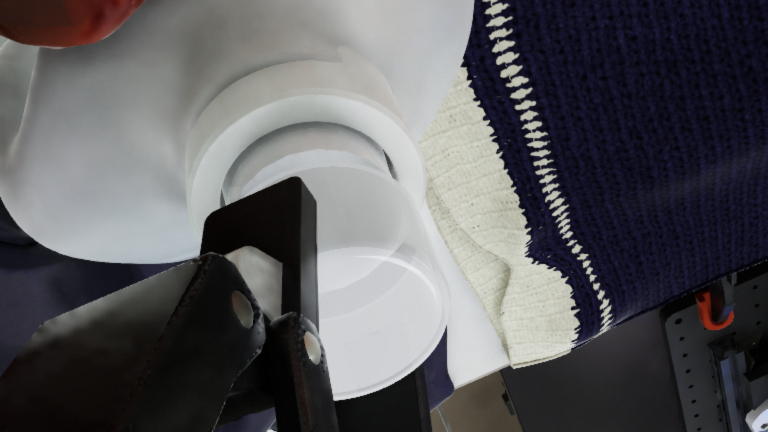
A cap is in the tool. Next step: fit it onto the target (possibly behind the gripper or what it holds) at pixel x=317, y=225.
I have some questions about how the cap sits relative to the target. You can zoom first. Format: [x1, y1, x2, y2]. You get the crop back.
[190, 80, 500, 390]
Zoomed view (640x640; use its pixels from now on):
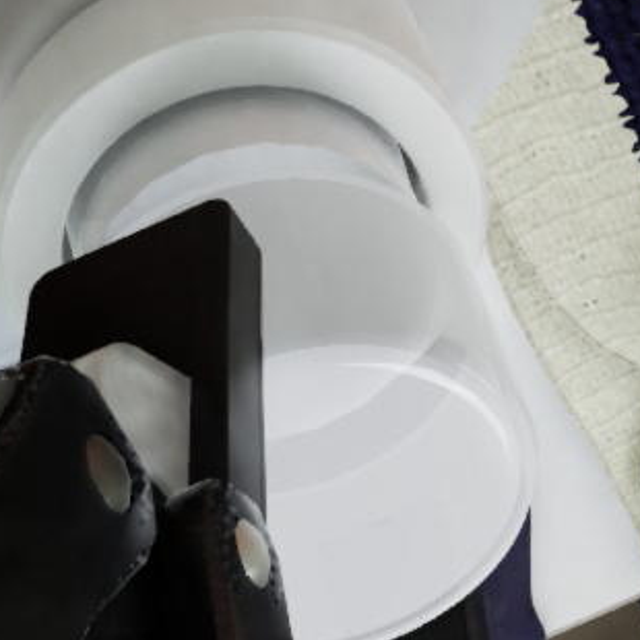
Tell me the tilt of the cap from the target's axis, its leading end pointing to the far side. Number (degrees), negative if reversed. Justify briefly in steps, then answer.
If it were straight, the cap would be seen about 37° from end-on
It's seen about 40° from end-on
Its rear end leans 40 - 37 = 3° to the far side, so its leading end points to the near side
=> -3
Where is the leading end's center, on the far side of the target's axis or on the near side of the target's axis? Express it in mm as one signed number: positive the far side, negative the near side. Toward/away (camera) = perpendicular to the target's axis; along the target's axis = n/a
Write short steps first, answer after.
Leading end at (274, 346), target at (263, 301)
Gap along the axis ≈ 8.3 mm
Pushed straight on, it lands at (263, 303)
Its miss has a component of 2.0 px to the far side
Scale that way ≈ 7.29 px/mm
Offset = 2.0 / 7.29 = 0.3 mm
=> +0.3
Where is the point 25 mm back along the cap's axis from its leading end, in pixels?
(317, 508)
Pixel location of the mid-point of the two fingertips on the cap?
(265, 399)
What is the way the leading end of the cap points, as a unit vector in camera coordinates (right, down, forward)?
[-0.22, -0.59, 0.77]
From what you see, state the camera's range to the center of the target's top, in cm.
18.4 cm
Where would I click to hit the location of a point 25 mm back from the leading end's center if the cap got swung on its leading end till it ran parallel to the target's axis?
(313, 500)
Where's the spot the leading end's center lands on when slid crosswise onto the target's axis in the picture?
(274, 344)
